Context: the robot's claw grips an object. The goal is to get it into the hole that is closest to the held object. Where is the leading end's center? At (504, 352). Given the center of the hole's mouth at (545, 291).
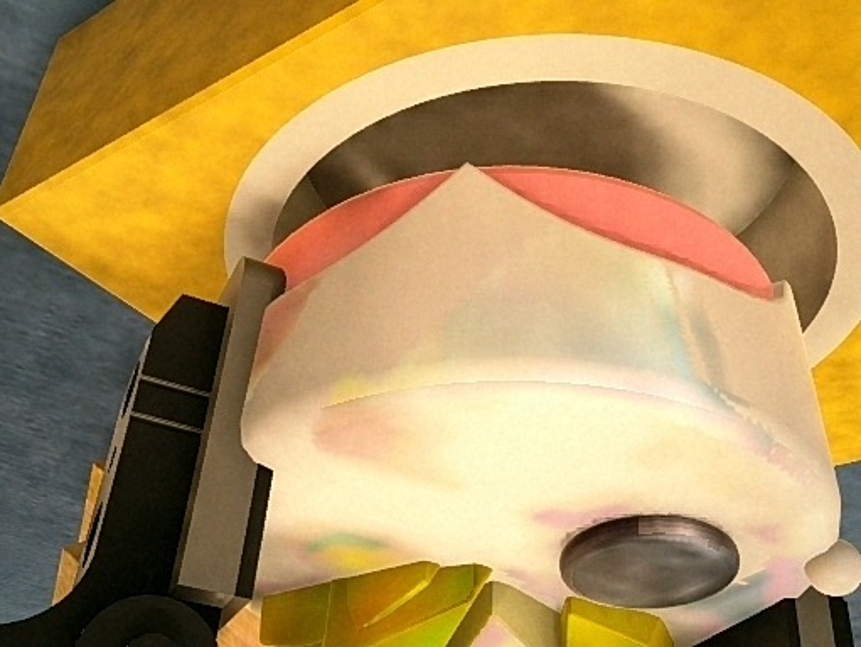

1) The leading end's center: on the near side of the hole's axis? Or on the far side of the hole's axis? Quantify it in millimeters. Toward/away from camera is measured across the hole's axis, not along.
1.6 mm to the far side
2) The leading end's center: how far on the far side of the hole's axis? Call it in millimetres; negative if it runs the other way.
+1.6
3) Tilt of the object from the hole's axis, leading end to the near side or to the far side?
Far side
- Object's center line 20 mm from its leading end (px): (506, 491)
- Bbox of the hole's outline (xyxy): [270, 80, 837, 426]
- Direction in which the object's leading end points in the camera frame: [0.03, -0.79, 0.61]
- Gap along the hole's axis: 8.4 mm
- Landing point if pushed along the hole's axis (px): (505, 298)
